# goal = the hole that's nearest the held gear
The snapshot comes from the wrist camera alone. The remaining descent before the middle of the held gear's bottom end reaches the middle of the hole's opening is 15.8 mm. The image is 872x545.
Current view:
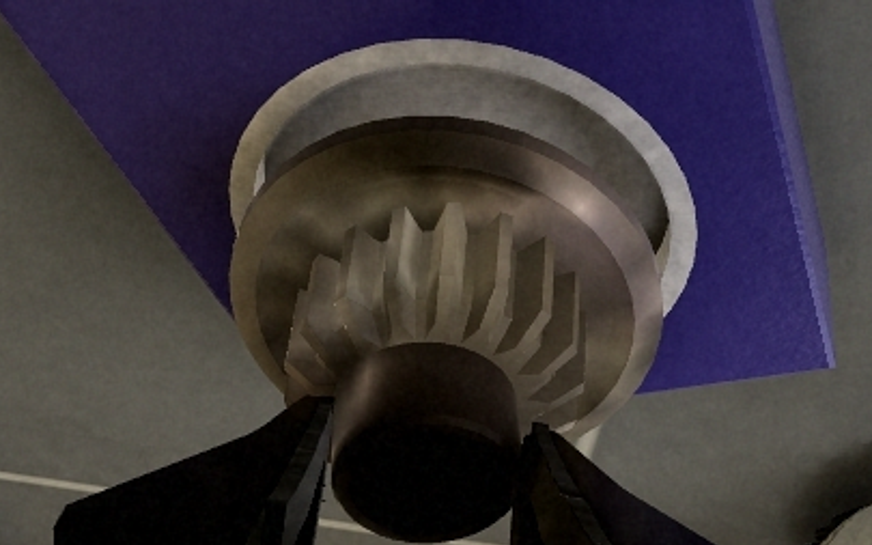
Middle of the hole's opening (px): (458, 238)
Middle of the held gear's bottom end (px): (445, 296)
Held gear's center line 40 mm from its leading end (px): (426, 459)
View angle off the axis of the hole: 47 degrees
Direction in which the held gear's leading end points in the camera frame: [0.11, -0.75, 0.66]
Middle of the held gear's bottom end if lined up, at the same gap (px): (449, 299)
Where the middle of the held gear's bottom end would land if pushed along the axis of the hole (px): (454, 234)
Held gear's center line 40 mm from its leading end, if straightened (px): (418, 475)

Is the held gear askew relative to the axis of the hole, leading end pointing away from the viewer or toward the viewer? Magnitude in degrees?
Away, 7 degrees

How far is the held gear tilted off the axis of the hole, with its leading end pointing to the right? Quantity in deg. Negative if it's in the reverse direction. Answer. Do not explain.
-1

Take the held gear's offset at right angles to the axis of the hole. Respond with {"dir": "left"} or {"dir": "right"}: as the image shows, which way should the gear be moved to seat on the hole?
{"dir": "right"}

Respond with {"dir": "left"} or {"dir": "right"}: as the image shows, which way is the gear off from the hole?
{"dir": "left"}

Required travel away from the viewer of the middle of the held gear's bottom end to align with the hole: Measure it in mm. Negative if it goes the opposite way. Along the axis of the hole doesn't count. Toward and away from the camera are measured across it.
0.8

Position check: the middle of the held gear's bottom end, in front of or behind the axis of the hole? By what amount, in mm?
In front, 0.8 mm
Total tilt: 7 degrees
